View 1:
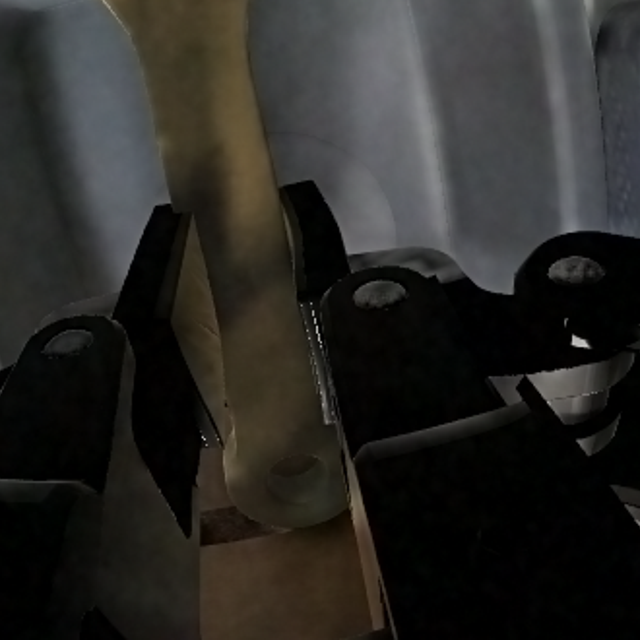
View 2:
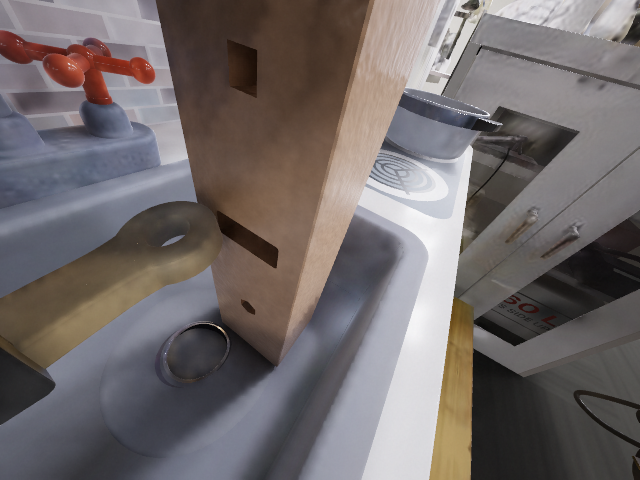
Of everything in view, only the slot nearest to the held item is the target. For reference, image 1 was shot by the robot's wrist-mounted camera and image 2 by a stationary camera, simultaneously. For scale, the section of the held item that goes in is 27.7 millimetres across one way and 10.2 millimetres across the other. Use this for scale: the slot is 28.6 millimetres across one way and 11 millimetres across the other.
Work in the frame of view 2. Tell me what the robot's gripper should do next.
Swing the held item's back end 4° up in the image and 7° toward the camera, pivoting on its leading end. Turn it 4° clockwise, as seen from its back end. Move the held item 13.3 mm down in the image and 7.4 mm toward the camera. Then guide it straight in.
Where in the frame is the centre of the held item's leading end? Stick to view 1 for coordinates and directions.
x=309, y=512
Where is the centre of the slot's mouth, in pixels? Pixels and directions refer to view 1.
x=241, y=522
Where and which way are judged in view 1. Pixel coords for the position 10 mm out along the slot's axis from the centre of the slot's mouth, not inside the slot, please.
x=229, y=496
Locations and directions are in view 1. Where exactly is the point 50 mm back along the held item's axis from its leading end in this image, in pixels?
x=255, y=315
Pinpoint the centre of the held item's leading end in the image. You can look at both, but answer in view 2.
x=210, y=216
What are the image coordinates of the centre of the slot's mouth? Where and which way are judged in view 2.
x=246, y=239
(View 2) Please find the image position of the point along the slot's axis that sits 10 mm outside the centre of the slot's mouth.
x=223, y=255
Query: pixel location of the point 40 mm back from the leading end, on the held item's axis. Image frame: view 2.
x=76, y=299
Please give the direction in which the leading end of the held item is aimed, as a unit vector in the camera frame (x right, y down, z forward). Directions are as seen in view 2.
[0.56, -0.59, 0.58]
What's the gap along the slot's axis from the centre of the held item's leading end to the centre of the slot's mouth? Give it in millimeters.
2.1 mm
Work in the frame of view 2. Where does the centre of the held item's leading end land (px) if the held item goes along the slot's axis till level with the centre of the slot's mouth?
x=215, y=213
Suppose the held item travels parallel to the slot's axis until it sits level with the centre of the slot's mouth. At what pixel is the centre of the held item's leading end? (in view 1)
x=311, y=518
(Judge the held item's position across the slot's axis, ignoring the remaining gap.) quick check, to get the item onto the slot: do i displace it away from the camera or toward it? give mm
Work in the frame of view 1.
away from the camera, 5.7 mm
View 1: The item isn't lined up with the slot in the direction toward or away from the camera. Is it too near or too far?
Too near
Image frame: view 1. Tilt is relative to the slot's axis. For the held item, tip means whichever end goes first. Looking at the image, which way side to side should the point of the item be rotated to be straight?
Right
